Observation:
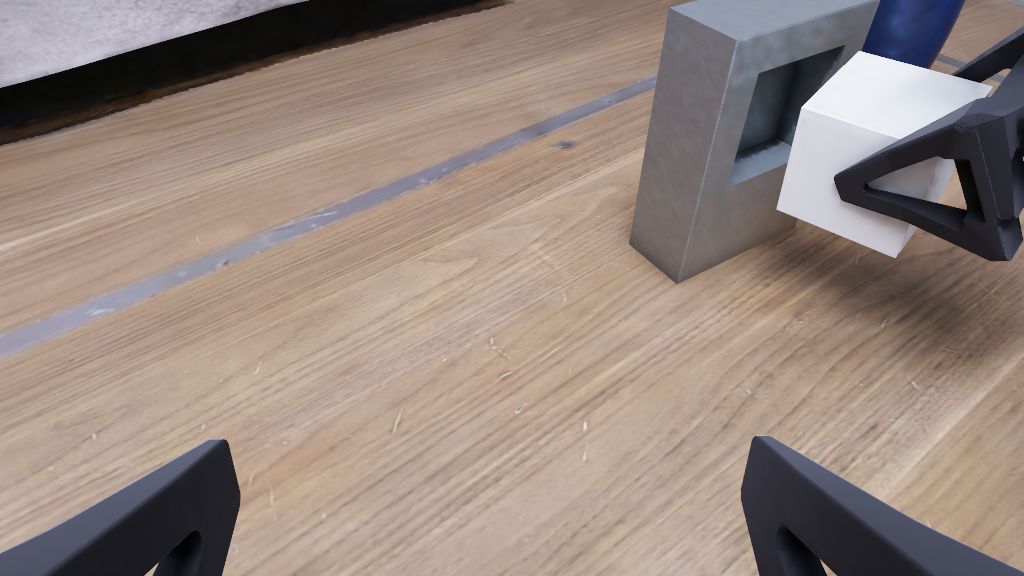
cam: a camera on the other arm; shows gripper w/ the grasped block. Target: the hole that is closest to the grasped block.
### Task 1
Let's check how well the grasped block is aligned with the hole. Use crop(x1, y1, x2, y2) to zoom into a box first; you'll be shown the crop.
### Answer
crop(660, 0, 970, 310)
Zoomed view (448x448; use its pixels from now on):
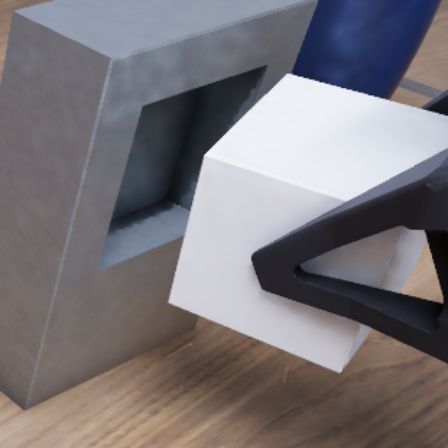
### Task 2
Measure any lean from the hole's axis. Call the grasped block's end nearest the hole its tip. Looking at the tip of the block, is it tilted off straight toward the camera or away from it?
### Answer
Toward
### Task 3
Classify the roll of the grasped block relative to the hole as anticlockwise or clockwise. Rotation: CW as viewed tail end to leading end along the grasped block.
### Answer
Anticlockwise
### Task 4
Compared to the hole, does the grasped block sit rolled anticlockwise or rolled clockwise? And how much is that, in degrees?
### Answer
8° anticlockwise
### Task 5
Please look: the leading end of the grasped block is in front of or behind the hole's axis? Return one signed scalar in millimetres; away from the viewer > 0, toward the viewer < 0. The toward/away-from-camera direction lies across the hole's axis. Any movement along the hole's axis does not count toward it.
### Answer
-5.1
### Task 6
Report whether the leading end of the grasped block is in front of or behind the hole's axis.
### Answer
In front
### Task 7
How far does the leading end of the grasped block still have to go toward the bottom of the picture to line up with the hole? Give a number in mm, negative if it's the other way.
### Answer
1.5
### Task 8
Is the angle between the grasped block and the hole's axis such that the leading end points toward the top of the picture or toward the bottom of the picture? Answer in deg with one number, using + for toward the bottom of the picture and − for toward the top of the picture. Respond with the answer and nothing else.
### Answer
9
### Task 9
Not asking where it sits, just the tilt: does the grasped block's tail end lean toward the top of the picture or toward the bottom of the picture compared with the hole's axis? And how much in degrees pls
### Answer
9° up
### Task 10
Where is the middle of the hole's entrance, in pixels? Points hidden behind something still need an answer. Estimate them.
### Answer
[180, 170]
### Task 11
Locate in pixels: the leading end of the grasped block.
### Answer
[225, 191]
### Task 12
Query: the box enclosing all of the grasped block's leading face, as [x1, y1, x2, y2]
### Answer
[167, 73, 287, 303]
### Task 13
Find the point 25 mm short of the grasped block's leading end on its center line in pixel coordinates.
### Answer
[292, 213]
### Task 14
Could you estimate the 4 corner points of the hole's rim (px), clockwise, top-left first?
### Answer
[142, 105], [268, 64], [210, 224], [96, 272]
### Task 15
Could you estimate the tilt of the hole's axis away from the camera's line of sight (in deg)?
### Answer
61
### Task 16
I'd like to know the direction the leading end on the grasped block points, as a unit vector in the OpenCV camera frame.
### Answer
[-0.74, -0.44, 0.51]
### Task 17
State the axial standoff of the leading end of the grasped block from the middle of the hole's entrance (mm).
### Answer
23.6
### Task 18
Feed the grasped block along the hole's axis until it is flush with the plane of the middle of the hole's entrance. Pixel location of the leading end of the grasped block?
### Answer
[176, 164]
